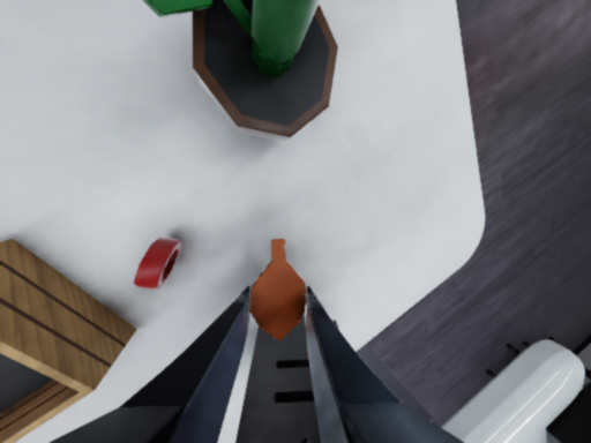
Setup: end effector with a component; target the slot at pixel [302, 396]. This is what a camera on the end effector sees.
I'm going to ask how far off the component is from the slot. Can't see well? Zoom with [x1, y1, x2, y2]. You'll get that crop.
[180, 163, 460, 443]
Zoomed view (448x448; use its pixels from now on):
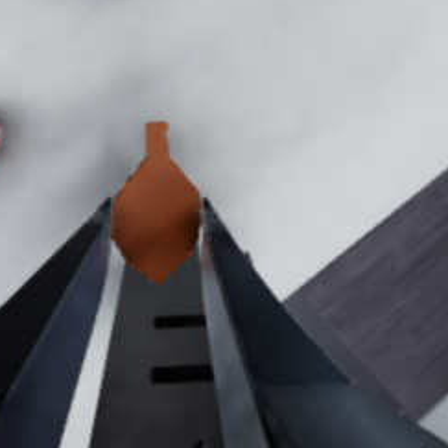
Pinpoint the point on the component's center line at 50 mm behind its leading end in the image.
(157, 143)
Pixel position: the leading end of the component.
(158, 282)
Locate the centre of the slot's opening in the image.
(196, 373)
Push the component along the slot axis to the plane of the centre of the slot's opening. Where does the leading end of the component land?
(161, 339)
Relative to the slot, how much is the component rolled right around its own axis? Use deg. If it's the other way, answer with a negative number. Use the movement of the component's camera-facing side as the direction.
6
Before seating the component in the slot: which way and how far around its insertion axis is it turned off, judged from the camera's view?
counterclockwise 6°
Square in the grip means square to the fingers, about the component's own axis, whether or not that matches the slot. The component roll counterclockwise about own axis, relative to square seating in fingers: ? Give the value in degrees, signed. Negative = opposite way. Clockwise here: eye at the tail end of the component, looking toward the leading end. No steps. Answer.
7
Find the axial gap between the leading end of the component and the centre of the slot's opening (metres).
0.0283 m
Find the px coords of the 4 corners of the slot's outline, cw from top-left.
(150, 367), (240, 362), (243, 379), (149, 384)
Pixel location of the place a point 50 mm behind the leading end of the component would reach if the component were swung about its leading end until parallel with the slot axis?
(153, 156)
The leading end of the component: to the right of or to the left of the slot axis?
left
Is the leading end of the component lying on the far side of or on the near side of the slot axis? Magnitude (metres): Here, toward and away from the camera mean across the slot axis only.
far side, 0.0110 m
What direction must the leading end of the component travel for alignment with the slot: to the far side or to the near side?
near side
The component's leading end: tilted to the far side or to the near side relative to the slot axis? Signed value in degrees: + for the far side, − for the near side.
-14
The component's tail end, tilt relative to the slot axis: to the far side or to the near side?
far side
